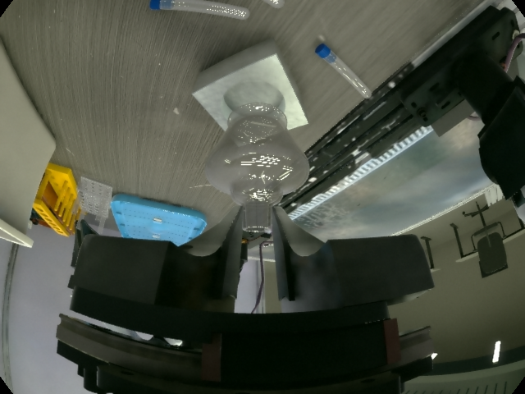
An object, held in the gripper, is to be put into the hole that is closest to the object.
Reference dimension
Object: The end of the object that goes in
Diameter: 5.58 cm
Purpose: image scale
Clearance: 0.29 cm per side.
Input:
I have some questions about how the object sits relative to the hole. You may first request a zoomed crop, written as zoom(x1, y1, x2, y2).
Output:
zoom(110, 50, 340, 280)
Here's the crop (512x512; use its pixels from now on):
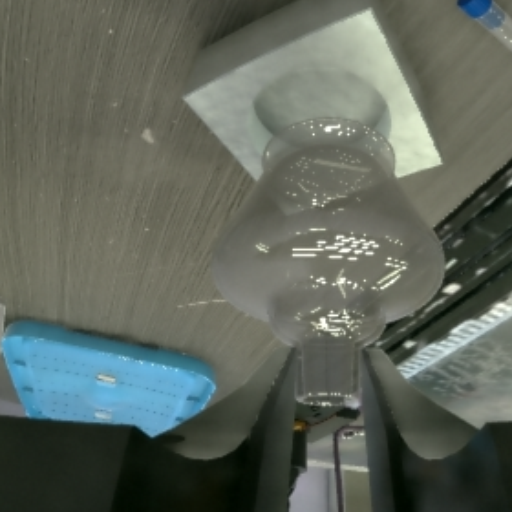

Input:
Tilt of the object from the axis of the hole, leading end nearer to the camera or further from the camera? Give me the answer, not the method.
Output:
nearer

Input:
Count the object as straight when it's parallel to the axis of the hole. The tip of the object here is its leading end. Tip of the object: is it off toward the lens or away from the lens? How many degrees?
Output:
Toward the lens, 10°

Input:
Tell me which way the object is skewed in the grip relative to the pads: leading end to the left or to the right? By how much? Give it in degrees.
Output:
0 degrees

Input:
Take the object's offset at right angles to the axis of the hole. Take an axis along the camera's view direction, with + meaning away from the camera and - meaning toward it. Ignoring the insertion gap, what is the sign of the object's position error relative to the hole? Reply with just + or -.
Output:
-

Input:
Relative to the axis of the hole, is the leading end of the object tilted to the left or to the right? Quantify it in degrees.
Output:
right, 1 degree

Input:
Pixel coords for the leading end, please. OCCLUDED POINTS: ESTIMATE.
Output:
(328, 159)

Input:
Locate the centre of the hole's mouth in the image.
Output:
(319, 127)

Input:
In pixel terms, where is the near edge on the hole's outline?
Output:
(319, 66)

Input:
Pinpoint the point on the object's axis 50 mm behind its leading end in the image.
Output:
(327, 279)

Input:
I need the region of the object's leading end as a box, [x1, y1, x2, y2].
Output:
[263, 114, 394, 196]

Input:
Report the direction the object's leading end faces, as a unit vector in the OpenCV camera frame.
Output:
[0.00, -0.95, 0.32]

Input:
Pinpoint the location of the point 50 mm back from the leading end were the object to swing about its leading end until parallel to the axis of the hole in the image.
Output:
(329, 265)

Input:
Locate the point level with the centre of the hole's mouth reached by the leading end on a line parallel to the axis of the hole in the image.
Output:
(328, 114)

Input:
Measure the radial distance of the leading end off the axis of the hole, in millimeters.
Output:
8 mm
